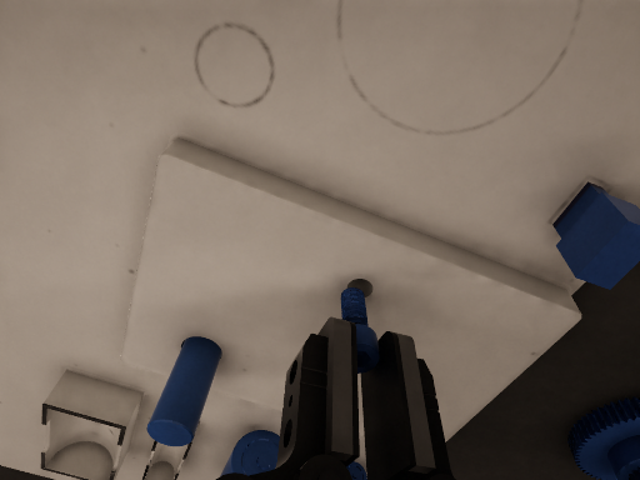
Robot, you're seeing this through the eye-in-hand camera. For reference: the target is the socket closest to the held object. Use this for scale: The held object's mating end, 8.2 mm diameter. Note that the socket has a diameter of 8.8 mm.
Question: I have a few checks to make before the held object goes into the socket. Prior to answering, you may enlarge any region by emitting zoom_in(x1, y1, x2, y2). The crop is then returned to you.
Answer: zoom_in(300, 240, 430, 370)
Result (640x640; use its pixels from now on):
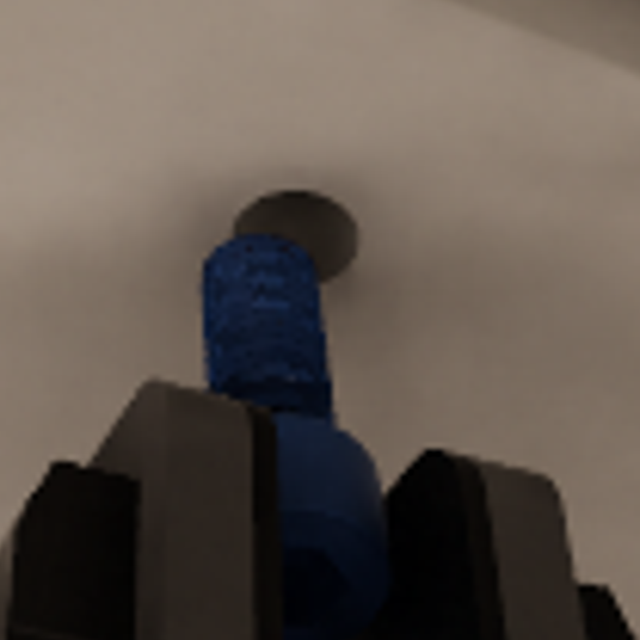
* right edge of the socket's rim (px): (358, 242)
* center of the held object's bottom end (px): (257, 273)
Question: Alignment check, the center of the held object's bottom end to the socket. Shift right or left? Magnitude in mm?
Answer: right, 2.6 mm
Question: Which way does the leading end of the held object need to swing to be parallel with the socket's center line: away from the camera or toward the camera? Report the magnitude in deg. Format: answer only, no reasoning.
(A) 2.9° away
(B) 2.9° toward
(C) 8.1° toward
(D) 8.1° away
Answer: B
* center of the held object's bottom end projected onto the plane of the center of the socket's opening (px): (258, 244)
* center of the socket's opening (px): (295, 241)
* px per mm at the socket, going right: 14.2
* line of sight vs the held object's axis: 39.5°
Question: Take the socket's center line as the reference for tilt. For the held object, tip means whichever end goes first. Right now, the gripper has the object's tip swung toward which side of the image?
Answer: Left
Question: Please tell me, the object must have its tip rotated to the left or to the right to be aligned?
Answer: To the right.
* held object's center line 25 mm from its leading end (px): (284, 538)
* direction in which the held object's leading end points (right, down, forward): [0.00, -0.53, 0.85]
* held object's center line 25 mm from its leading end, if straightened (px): (249, 553)
